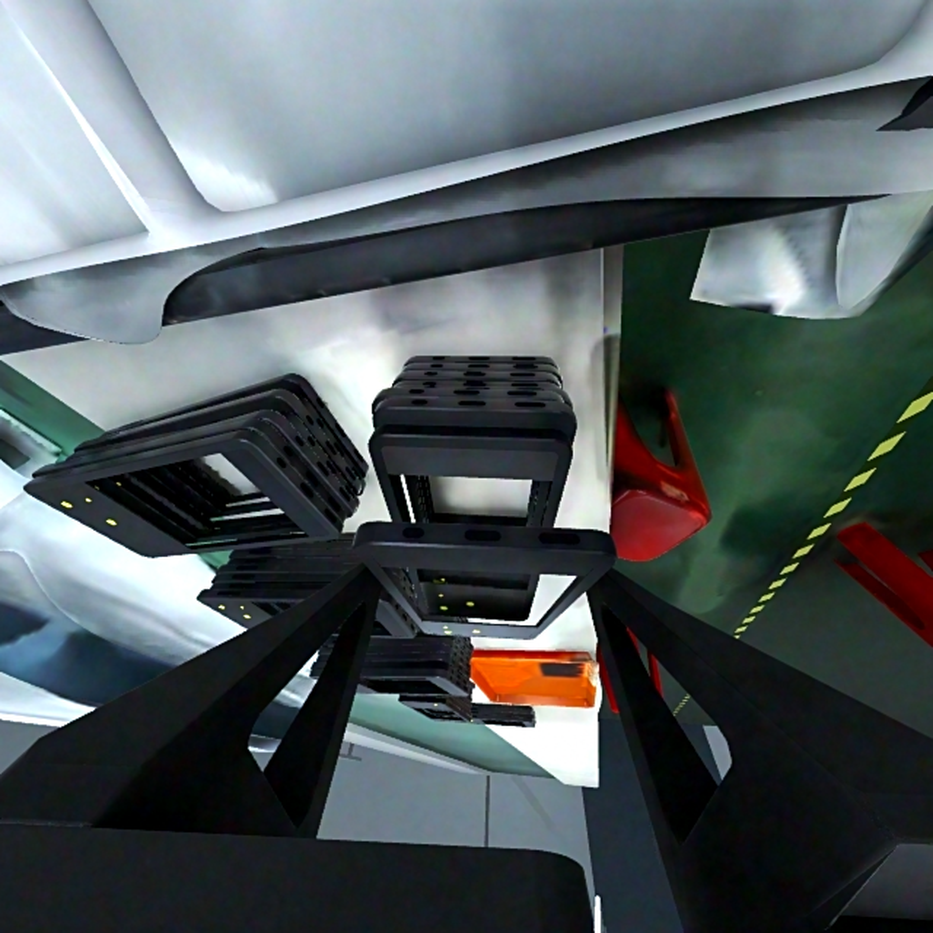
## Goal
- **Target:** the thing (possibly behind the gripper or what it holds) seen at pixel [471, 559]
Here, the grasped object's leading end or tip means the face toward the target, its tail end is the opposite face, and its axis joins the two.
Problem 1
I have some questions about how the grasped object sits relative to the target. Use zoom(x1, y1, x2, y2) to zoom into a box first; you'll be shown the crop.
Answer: zoom(280, 300, 790, 810)
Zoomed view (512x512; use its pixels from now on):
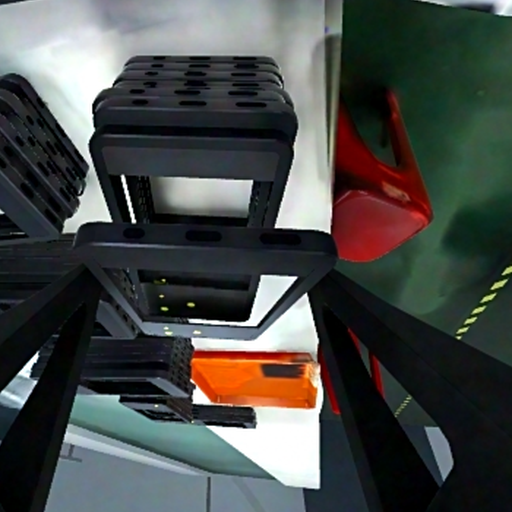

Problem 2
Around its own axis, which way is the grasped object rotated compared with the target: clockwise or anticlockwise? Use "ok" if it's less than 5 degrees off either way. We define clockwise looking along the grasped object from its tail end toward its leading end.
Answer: ok

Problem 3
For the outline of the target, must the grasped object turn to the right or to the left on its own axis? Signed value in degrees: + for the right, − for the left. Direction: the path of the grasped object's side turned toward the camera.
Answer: -1

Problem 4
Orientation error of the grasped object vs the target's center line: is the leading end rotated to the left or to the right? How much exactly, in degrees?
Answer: Left, 2 degrees

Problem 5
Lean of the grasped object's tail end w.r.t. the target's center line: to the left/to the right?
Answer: Right

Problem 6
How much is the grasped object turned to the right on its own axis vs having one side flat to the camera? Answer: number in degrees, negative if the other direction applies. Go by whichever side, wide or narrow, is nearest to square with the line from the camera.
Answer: 0

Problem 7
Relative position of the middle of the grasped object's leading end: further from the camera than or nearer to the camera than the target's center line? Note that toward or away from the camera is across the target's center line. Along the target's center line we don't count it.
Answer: Further

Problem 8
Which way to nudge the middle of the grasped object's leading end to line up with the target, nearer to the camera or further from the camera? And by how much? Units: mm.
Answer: Nearer, 2.6 mm

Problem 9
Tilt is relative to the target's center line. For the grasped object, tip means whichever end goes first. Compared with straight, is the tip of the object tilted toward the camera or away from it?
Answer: The tip is tilted 10° toward the camera.

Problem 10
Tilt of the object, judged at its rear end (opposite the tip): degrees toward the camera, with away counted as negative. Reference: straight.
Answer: -10°

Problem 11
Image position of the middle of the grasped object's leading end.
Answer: [201, 297]

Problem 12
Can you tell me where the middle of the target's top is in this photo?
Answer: [192, 259]

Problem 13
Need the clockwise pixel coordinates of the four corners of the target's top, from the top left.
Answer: [81, 133], [300, 140], [249, 324], [141, 315]

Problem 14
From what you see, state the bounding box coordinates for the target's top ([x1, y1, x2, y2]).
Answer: [81, 133, 300, 324]

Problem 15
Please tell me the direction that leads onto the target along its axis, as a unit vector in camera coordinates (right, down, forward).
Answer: [0.09, -0.69, 0.72]

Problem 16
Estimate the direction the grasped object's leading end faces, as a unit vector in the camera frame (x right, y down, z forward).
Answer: [0.05, -0.81, 0.59]

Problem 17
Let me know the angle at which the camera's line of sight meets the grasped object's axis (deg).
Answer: 77 degrees

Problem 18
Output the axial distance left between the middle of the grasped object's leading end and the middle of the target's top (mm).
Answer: 18.6 mm

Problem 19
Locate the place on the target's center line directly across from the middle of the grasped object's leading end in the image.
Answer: [189, 294]

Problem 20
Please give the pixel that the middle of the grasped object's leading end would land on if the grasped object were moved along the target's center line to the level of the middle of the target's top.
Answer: [203, 263]
